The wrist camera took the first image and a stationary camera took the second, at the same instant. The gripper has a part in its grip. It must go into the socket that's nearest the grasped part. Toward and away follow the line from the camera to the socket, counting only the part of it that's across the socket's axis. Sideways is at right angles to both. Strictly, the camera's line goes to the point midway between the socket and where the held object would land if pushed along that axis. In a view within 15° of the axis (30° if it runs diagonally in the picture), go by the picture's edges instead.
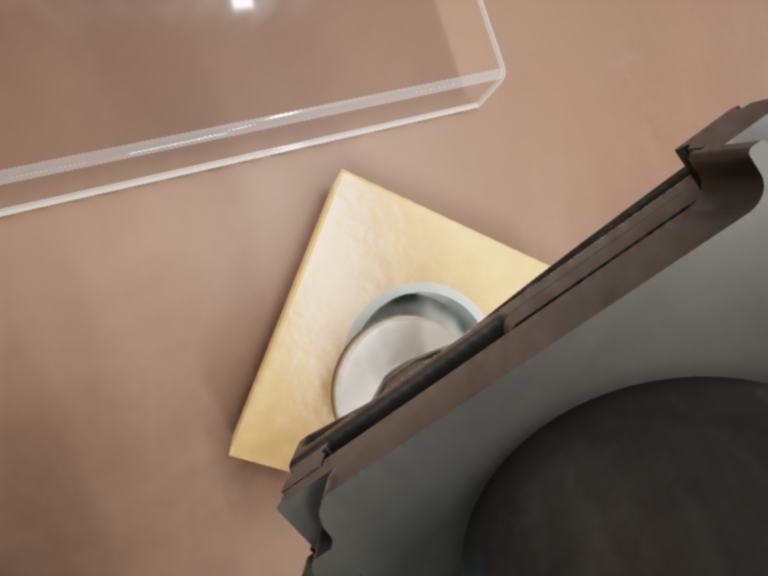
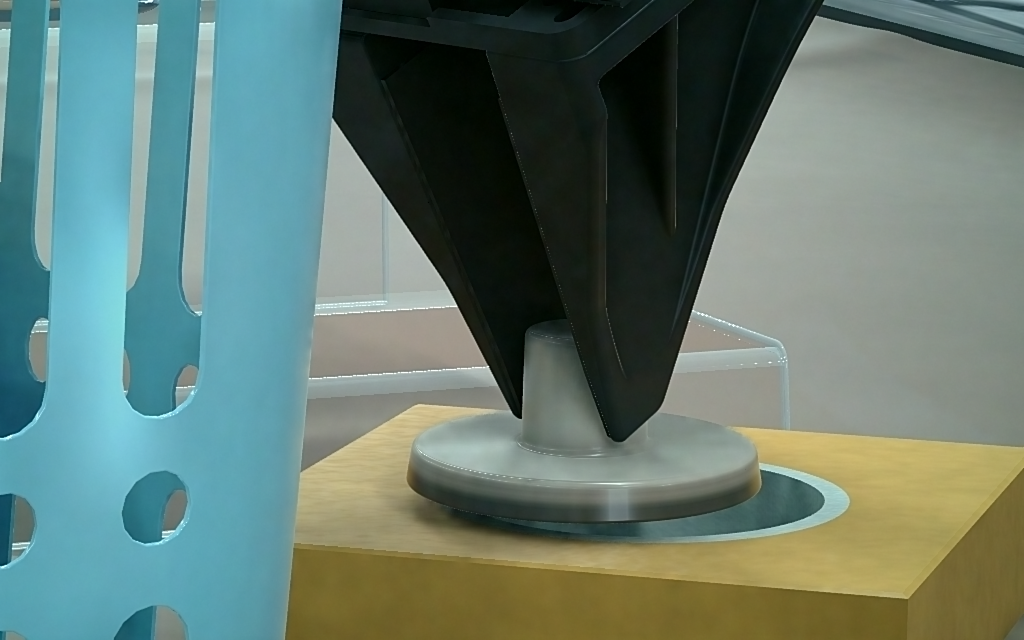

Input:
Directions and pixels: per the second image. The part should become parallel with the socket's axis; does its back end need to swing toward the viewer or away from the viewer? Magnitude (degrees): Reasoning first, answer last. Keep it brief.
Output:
If it were straight, the part would be seen about 78° from end-on
It's seen about 77° from end-on
Its back end leans 78 - 77 = 1° toward the viewer, so its leading end points away from the viewer
=> 1° away
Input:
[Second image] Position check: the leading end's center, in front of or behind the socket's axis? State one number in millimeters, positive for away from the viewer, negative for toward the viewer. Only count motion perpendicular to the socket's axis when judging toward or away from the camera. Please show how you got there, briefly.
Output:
The second image: leading end at (583, 481), socket at (641, 495)
The first image: leading end at (404, 389), socket at (424, 366)
Let g be the gap along the axis, d the offset away from the second image's camera, and s the offset to the right in the second image
s ≈ -10.0 mm
In the second image it looks 2.2 mm out along the axis: 0.98 g + 0.22 d = 2.2
In the first image it looks 11.3 mm across the axis (down is positive): -0.98 d - 0.19 s = 11.3
Solving: g = 4.4 mm, d = -9.6 mm
=> -9.6
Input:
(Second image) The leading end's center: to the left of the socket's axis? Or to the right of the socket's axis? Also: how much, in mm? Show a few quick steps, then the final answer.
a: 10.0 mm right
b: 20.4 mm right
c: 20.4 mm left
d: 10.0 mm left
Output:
Leading end at (583, 481), socket at (641, 495)
Gap along the axis ≈ 4.4 mm
Pushed straight in, it lands at (583, 506)
Its miss has a component of 57.4 px to the left
Scale that way ≈ 5.73 px/mm
Offset = 57.4 / 5.73 = 10.0 mm
=> d
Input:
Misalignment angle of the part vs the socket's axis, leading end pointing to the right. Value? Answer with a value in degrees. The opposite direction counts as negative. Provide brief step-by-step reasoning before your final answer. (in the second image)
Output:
Leading end at (583, 481)
10 mm back along its center line: (584, 425)
If it were straight, that would be at (584, 424)
The difference has a component of 0.0 px to the left
At about 5.78 px/mm, that's 0.0 / 5.78 = 0.0 mm
Its back end leans asin(0.0 / 10) = 0° that way
=> 0
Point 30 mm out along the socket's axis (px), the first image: (455, 374)
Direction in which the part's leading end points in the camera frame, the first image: [-0.28, 0.05, 0.96]
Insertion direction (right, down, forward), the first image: [-0.28, 0.07, 0.96]
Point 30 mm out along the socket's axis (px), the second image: (644, 327)
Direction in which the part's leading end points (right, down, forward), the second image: [-0.01, 0.98, 0.19]
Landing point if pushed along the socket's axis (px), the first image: (400, 387)
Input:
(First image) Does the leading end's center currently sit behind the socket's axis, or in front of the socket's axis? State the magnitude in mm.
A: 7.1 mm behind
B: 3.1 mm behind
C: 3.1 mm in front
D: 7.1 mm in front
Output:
D
